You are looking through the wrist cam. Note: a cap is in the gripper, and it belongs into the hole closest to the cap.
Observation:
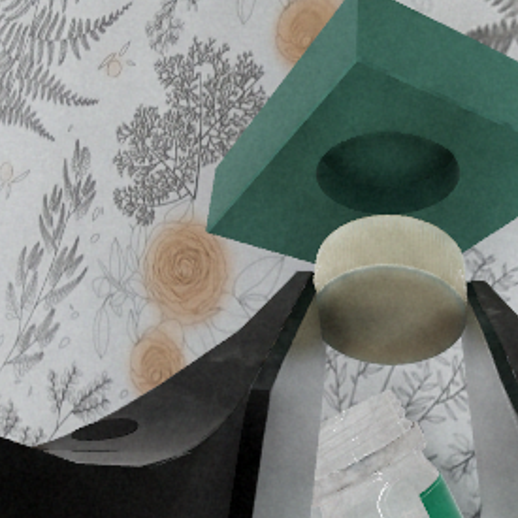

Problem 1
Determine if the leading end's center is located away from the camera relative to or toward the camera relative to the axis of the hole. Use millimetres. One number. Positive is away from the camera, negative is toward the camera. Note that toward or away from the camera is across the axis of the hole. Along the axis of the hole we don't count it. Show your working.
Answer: Leading end at (389, 268), hole at (387, 176)
Gap along the axis ≈ 20.1 mm
Pushed straight in, it lands at (389, 187)
Its miss has a component of 10.7 px away from the camera
Scale that way ≈ 2.57 px/mm
Offset = 10.7 / 2.57 = 4.2 mm
=> 4.2
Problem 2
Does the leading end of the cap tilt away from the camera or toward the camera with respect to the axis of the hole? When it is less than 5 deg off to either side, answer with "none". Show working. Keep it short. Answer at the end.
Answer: If it were straight, the cap would be seen about 63° from end-on
It's seen about 47° from end-on
Its tail end leans 63 - 47 = 16° toward the camera, so its leading end points away from the camera
=> away
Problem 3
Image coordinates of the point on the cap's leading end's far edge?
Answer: (389, 316)
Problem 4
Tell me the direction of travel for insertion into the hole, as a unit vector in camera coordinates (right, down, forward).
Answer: [0.02, -0.83, 0.56]
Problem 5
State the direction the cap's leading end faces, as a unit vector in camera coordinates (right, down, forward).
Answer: [0.05, -0.65, 0.76]
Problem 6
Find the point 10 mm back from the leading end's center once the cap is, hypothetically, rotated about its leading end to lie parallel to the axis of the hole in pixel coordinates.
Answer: (390, 313)
